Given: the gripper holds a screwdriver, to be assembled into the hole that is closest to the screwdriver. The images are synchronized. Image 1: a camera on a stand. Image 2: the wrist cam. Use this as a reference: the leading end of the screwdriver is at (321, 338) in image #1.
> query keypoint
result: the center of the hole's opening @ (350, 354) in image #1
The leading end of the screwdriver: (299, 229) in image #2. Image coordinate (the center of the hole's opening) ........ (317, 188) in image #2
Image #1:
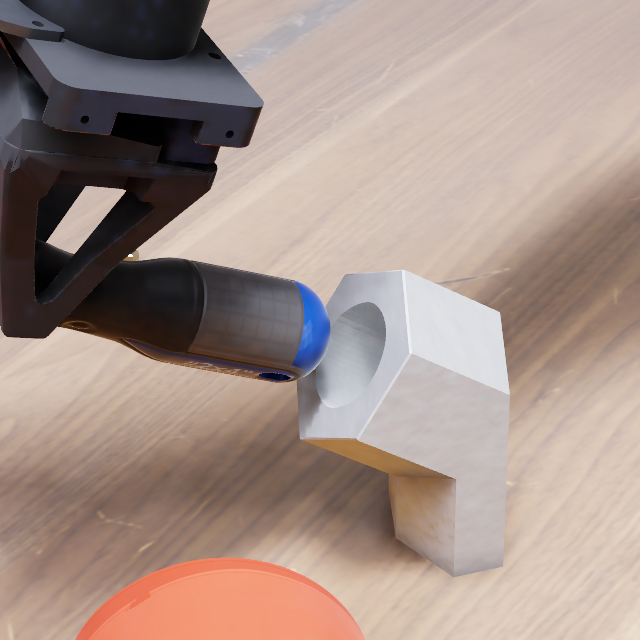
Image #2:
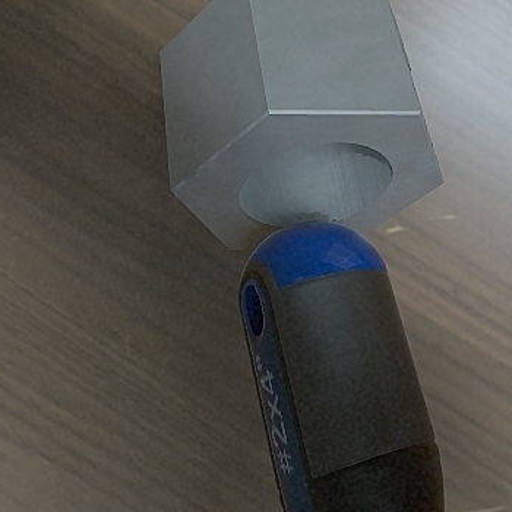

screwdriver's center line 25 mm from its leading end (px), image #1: (254, 325)
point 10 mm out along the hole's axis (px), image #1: (326, 344)
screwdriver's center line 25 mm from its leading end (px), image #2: (325, 335)
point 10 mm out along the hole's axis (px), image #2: (324, 224)
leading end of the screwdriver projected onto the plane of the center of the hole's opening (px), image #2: (293, 196)
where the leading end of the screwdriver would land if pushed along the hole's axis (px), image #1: (342, 347)
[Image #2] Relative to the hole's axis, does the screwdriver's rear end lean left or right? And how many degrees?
3° right
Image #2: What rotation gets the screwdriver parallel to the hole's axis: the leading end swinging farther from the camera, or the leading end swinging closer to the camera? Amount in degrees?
10° farther
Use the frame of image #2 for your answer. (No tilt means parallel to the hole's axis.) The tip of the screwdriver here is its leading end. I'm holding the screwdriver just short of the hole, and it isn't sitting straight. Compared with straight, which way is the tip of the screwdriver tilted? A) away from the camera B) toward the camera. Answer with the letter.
B
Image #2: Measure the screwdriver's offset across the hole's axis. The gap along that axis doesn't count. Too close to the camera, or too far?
Too far.
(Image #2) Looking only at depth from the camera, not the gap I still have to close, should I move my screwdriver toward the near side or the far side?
Toward the near side.
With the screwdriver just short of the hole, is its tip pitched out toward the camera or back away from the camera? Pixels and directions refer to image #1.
Out toward the camera
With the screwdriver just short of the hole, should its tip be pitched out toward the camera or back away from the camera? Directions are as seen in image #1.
Back away from the camera
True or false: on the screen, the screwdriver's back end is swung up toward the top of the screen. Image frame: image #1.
False
